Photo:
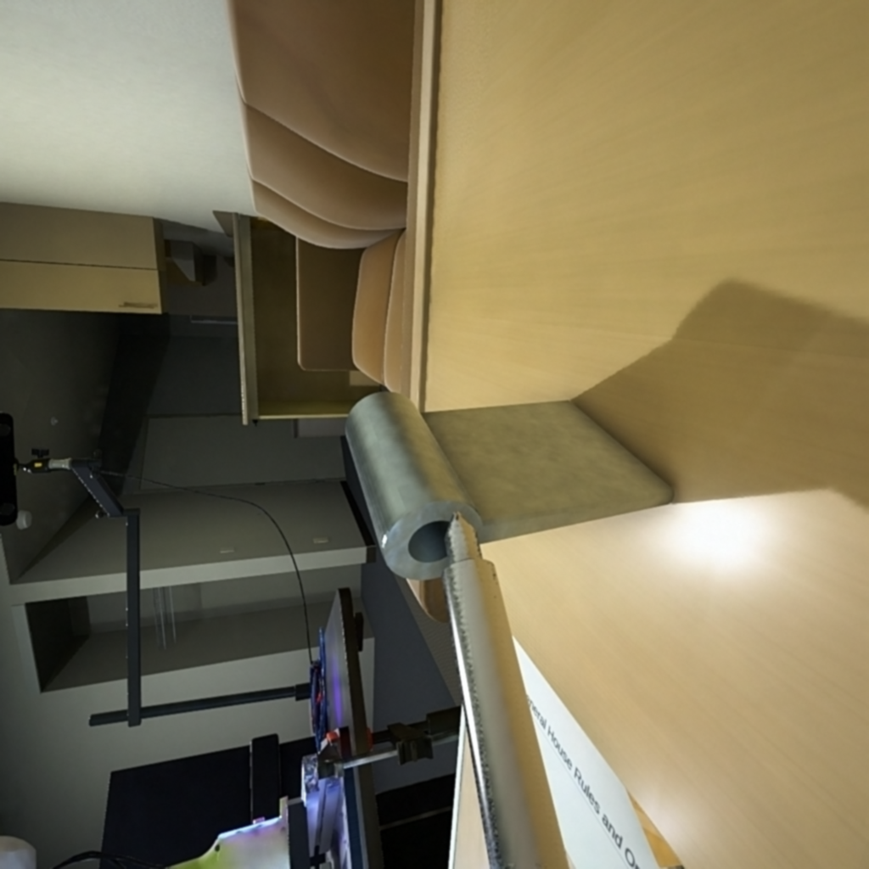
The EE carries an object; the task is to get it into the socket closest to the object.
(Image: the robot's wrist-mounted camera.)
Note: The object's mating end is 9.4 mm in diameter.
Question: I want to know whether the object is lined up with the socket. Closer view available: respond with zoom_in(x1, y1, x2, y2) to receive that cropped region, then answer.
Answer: zoom_in(380, 350, 670, 640)
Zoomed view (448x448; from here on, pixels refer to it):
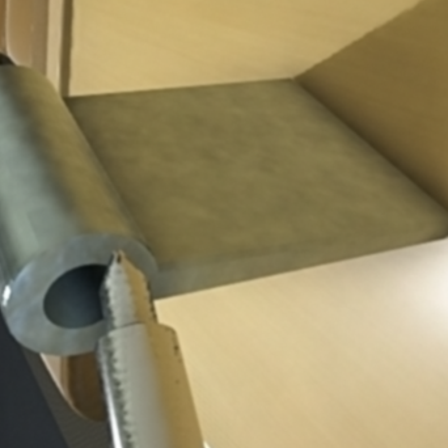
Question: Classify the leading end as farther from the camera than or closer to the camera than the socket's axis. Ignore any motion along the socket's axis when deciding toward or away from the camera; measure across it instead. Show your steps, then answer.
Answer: Leading end at (117, 252), socket at (84, 297)
Gap along the axis ≈ 2.9 mm
Pushed straight in, it lands at (109, 238)
Its miss has a component of 41.6 px closer to the camera
Scale that way ≈ 5.68 px/mm
Offset = 41.6 / 5.68 = 7.3 mm
=> Closer
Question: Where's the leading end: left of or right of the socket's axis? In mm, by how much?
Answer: 6.1 mm right
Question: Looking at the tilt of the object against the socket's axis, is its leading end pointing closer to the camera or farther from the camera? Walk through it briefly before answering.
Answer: If it were straight, the object would be seen about 45° from end-on
It's seen about 58° from end-on
Its rear end leans 58 - 45 = 13° farther from the camera, so its leading end points closer to the camera
=> Closer
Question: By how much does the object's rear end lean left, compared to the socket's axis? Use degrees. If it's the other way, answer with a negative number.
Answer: +13
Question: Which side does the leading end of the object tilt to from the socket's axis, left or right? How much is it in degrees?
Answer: 13° right
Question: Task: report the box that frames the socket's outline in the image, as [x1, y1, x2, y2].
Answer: [43, 263, 123, 328]
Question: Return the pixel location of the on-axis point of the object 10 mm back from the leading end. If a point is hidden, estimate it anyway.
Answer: (132, 327)
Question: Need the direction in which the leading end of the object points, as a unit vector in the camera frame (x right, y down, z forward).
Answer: [-0.14, -0.74, 0.66]
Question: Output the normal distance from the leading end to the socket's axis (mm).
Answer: 9.6
